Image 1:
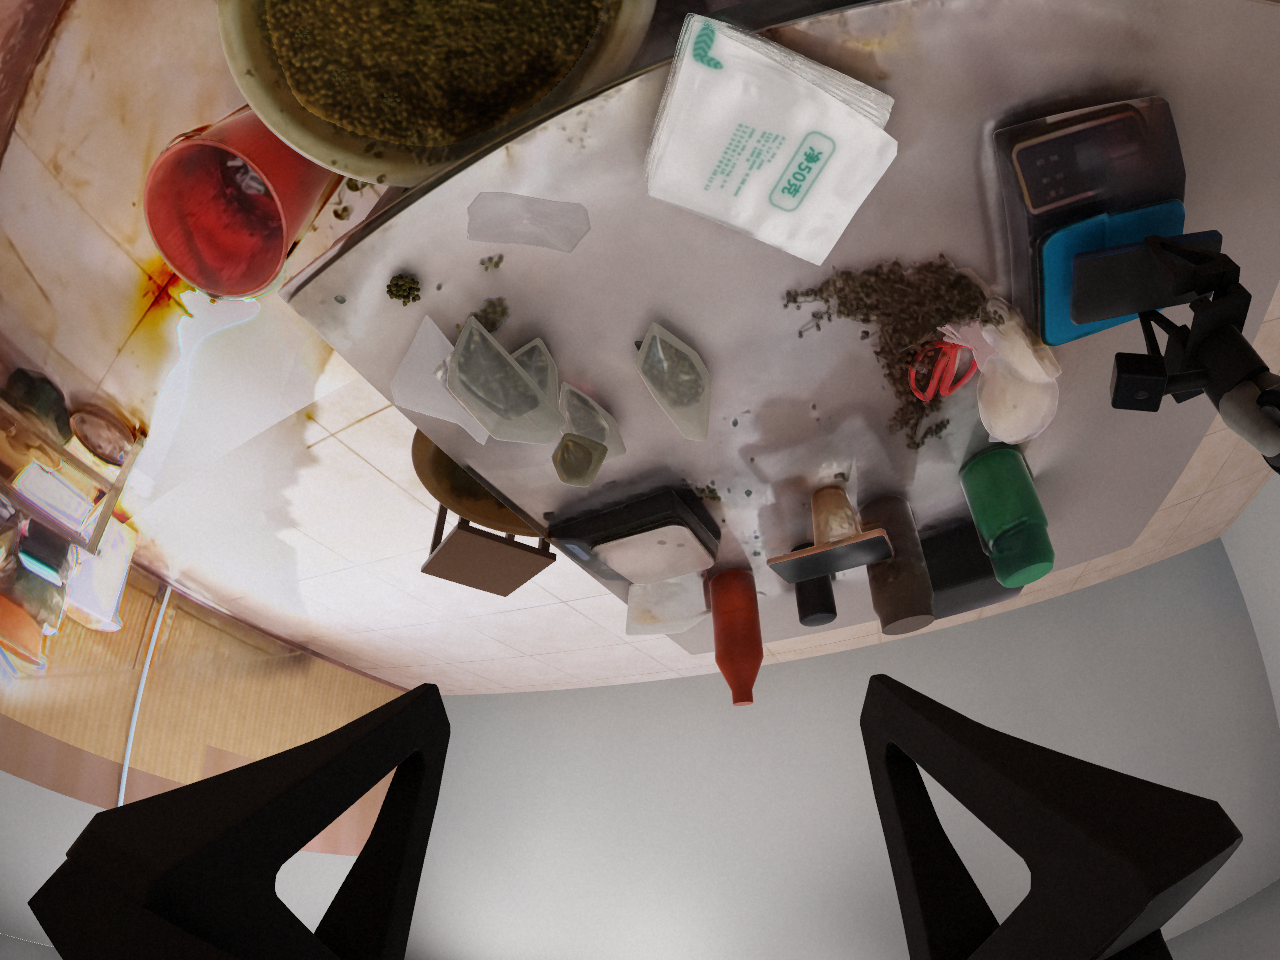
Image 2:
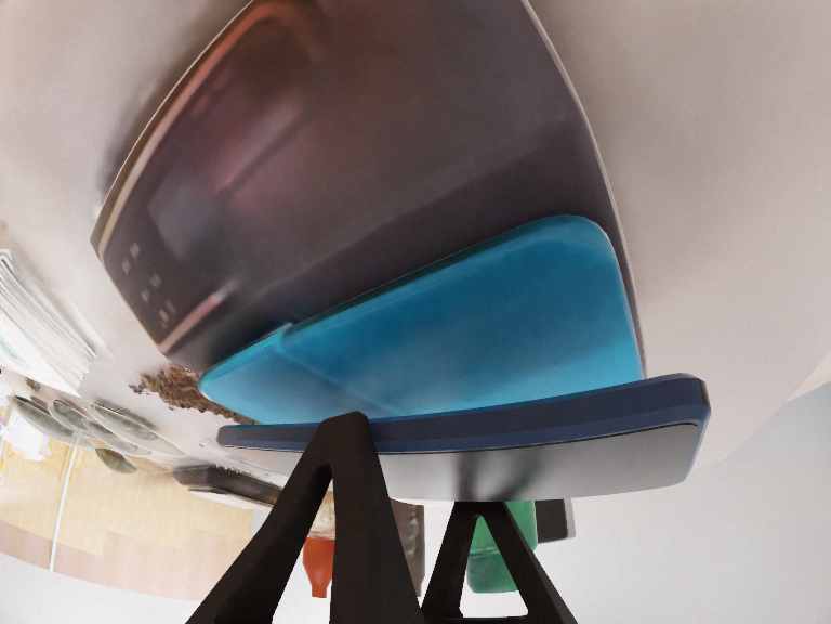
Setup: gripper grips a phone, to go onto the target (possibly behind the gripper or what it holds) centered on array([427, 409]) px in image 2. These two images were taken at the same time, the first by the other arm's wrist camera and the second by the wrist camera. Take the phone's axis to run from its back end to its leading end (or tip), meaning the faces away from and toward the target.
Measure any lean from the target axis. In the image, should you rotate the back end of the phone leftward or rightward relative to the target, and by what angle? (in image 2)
Rightward, 8°

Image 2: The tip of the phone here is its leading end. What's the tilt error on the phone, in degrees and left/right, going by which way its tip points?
8° right

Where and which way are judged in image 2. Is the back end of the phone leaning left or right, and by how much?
Left, 8°

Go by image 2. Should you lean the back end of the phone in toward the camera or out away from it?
toward

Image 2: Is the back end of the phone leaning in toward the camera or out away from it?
away

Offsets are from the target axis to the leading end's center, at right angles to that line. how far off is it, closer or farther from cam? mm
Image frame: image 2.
closer, 27 mm

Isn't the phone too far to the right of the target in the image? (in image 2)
No

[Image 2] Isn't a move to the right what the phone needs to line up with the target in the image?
Yes

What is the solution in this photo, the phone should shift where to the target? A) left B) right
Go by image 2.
B
